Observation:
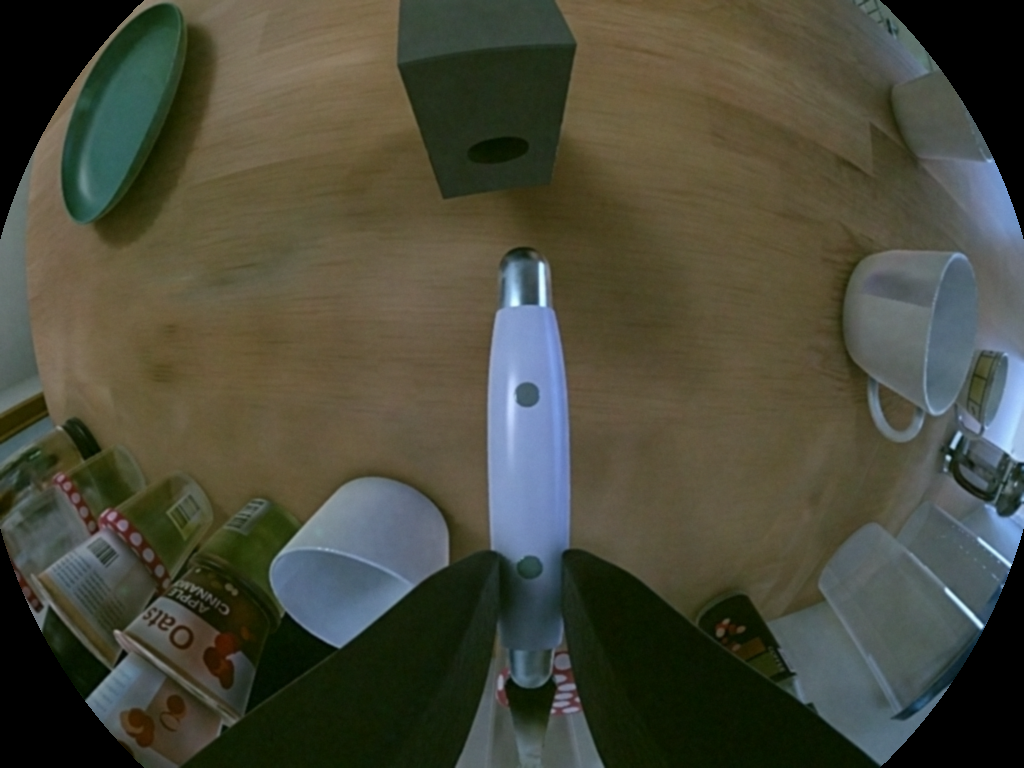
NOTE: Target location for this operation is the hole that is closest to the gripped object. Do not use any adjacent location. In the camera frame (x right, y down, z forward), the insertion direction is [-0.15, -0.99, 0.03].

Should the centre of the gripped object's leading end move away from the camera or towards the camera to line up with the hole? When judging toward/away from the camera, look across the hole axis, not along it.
Away
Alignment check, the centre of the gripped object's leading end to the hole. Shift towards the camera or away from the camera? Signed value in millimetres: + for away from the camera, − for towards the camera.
2.7
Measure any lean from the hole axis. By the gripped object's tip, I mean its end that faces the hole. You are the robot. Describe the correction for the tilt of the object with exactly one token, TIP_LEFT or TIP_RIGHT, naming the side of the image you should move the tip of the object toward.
TIP_LEFT
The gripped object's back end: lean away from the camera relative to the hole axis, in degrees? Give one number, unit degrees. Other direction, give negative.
-11
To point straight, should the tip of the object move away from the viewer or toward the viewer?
toward
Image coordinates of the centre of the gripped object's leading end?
x=523, y=249
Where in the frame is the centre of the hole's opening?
x=498, y=151
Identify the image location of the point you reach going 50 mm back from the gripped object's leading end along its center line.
x=528, y=456
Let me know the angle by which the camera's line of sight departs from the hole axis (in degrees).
52 degrees
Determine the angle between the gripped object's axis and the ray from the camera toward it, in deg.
57 degrees
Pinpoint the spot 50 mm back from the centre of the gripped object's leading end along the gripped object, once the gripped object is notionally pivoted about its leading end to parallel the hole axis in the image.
x=556, y=451
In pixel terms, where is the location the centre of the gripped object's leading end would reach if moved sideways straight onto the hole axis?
x=516, y=254
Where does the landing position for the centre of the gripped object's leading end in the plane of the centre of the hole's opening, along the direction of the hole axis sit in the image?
x=503, y=144
